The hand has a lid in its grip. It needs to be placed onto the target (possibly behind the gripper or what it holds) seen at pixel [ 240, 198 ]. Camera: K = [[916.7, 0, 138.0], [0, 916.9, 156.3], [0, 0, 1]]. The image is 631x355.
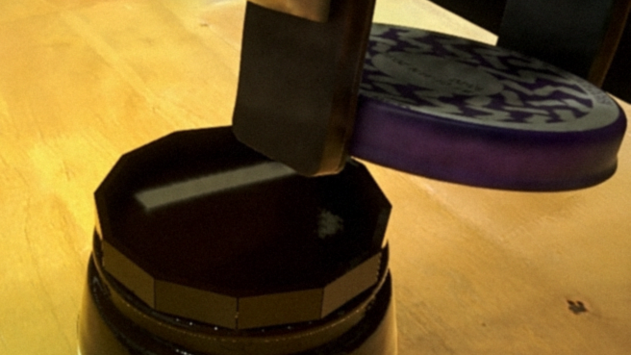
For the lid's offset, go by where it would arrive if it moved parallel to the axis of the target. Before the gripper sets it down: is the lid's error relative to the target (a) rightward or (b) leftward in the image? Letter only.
a
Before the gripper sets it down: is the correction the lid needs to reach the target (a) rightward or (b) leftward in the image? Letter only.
b
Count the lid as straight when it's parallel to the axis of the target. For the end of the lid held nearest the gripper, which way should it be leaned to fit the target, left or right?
left
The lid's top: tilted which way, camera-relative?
Away from the camera.
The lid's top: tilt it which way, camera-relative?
Toward the camera.
